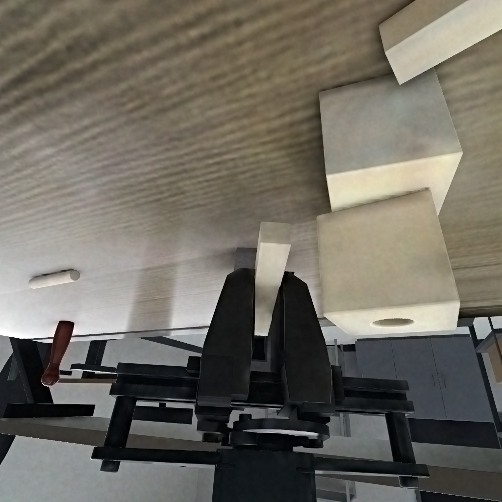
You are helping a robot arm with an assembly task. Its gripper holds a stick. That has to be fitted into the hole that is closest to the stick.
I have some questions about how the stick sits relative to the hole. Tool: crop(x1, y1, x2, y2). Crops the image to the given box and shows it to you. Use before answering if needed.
crop(200, 290, 300, 390)
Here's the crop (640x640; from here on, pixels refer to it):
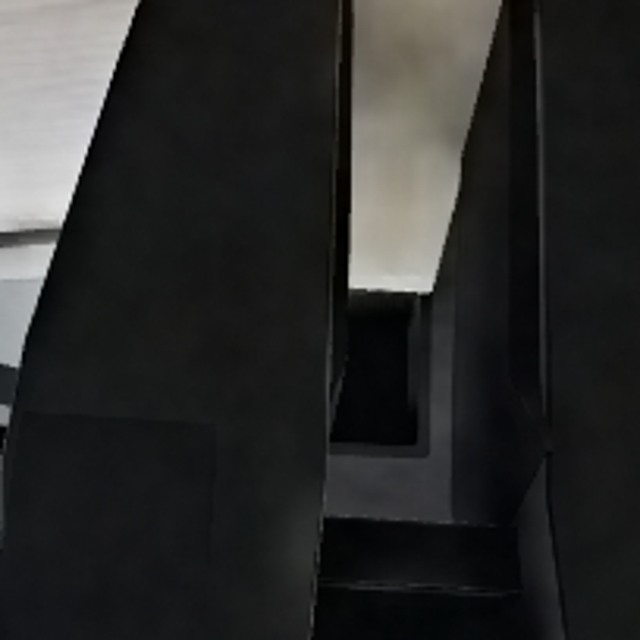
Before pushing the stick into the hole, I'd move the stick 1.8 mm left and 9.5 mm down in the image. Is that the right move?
No. Swing the stick's tail end 3° left and 14° down in the image, pivoting on its leading end. Then make that move, and slide it straight in.
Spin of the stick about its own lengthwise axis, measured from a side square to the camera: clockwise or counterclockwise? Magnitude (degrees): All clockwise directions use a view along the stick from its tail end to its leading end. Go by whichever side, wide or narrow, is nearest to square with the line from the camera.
counterclockwise, 9°
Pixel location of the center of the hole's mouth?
(345, 364)
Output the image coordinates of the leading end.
(368, 230)
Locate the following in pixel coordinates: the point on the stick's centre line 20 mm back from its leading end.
(393, 102)
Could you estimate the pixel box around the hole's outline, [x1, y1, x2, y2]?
[267, 286, 420, 445]
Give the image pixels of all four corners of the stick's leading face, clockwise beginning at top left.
(307, 168), (432, 176), (432, 294), (302, 286)
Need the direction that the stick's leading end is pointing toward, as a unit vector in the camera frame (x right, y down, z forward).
[-0.07, 0.64, 0.77]
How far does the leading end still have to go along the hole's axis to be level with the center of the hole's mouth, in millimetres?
Unclear from nearly end-on: about 0 to 10 mm. A look from the side would settle it.
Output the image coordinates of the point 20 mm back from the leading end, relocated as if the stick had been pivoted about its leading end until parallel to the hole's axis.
(379, 167)
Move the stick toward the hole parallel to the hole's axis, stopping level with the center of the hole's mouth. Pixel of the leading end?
(366, 243)
